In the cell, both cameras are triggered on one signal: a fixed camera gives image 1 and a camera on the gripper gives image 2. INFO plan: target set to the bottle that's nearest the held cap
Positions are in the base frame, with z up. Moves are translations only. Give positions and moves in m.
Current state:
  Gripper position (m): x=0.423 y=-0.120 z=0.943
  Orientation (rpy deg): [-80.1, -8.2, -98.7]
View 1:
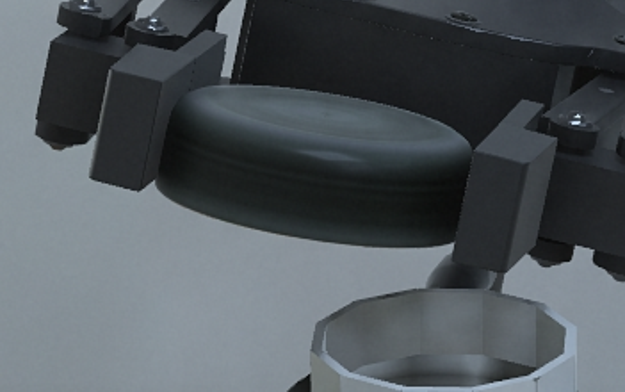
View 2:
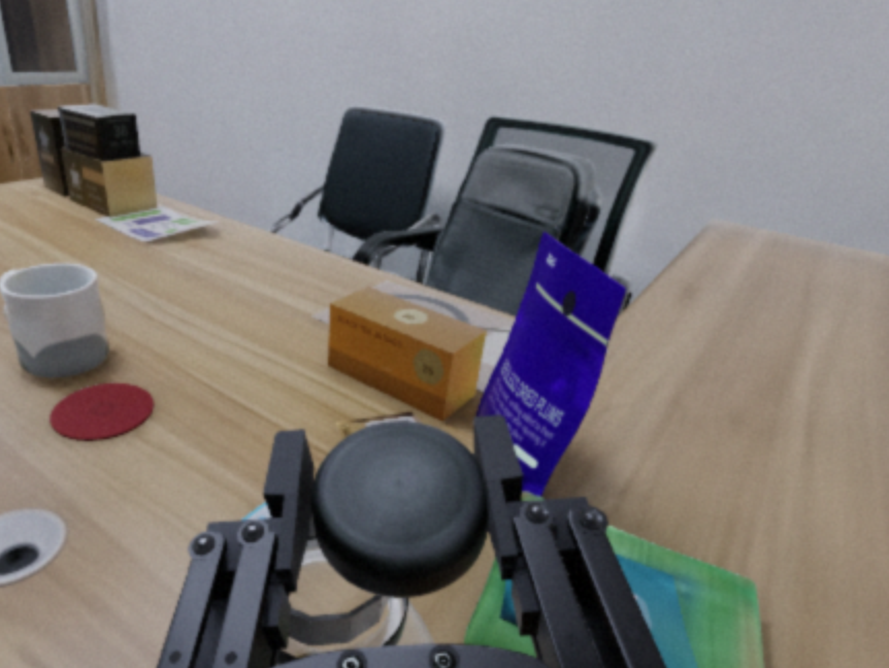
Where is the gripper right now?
x=0.423 y=-0.120 z=0.943

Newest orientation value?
[-80.1, -8.2, -98.7]

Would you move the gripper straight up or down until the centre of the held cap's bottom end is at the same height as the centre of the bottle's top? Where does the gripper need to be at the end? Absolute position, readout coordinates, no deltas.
x=0.423 y=-0.120 z=0.926
